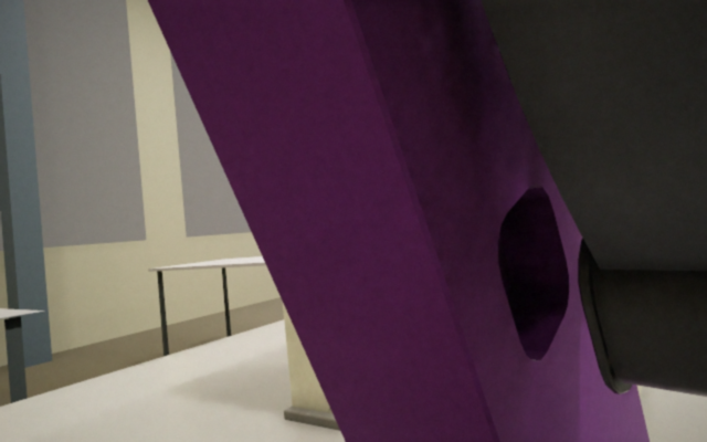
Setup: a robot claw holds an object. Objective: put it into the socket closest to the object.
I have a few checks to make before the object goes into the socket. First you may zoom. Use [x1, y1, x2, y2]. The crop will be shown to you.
[277, 12, 707, 442]
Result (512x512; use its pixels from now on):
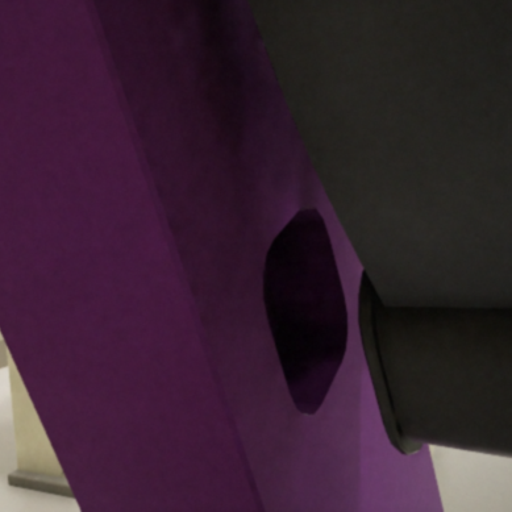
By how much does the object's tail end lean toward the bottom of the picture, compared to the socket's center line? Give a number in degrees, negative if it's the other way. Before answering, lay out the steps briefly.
Leading end at (396, 328)
10 mm back along its center line: (487, 331)
If it were straight, that would be at (488, 328)
The difference has a component of 2.3 px toward the bottom of the picture
At about 8.45 px/mm, that's 2.3 / 8.45 = 0.3 mm
Its tail end leans asin(0.3 / 10) = 2° that way, so its leading end points toward the top of the picture
Answer: 2
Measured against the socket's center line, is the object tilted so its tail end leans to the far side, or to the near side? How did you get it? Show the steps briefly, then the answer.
If it were straight, the object would be seen about 76° from end-on
It's seen about 72° from end-on
Its tail end leans 76 - 72 = 4° to the near side, so its leading end points to the far side
Answer: near side
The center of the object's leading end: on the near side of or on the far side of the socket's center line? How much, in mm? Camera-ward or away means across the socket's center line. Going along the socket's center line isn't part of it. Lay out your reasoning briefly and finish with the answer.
Leading end at (396, 328), socket at (311, 306)
Gap along the axis ≈ 12.2 mm
Pushed straight in, it lands at (305, 327)
Its miss has a component of 6.9 px to the near side
Scale that way ≈ 2.64 px/mm
Offset = 6.9 / 2.64 = 2.6 mm
Answer: 2.6 mm to the near side
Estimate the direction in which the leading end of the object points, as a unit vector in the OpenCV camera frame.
[-0.69, 0.06, 0.72]
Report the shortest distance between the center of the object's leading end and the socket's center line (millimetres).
4.0
